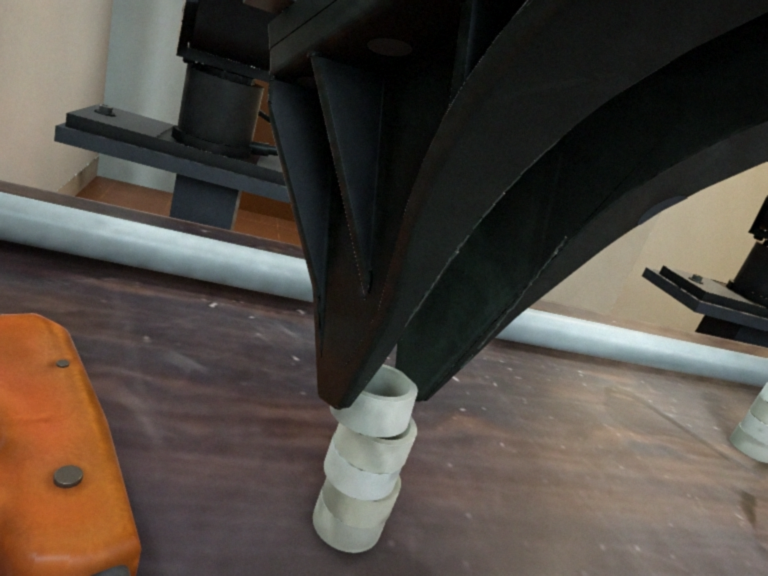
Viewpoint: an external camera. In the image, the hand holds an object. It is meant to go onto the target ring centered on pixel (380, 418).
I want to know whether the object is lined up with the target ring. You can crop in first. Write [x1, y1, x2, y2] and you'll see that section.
[270, 350, 460, 540]
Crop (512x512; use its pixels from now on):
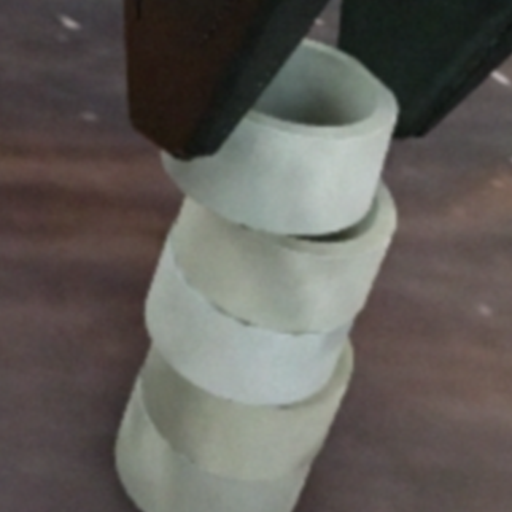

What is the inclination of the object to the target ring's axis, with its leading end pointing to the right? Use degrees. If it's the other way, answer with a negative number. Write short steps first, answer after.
Leading end at (266, 173)
10 mm back along its center line: (290, 83)
If it were straight, that would be at (296, 89)
The difference has a component of 8.0 px to the left
At about 10.47 px/mm, that's 8.0 / 10.47 = 0.8 mm
Its top leans asin(0.8 / 10) = 5° that way, so its leading end points to the right
Answer: +5

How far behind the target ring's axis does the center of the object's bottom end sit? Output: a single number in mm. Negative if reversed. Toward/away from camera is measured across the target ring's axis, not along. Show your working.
Leading end at (266, 173), target ring at (299, 184)
Gap along the axis ≈ 3.4 mm
Pushed straight on, it lands at (256, 201)
Its miss has a component of 30.3 px toward the viewer
Scale that way ≈ 5.75 px/mm
Offset = 30.3 / 5.75 = 5.3 mm
Answer: -5.3

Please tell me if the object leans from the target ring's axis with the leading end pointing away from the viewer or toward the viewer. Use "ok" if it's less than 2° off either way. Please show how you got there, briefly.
Leading end at (266, 173)
10 mm back along its center line: (290, 83)
If it were straight, that would be at (296, 89)
The difference has a component of 3.9 px away from the viewer
At about 5.32 px/mm, that's 3.9 / 5.32 = 0.7 mm
Its top leans asin(0.7 / 10) = 4° that way, so its leading end points toward the viewer
Answer: Toward
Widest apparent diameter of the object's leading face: 217 px
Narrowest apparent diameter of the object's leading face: 108 px
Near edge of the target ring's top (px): (278, 244)
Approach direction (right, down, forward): [-0.30, 0.89, 0.35]
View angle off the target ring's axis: 56°
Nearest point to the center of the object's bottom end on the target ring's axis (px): (309, 158)
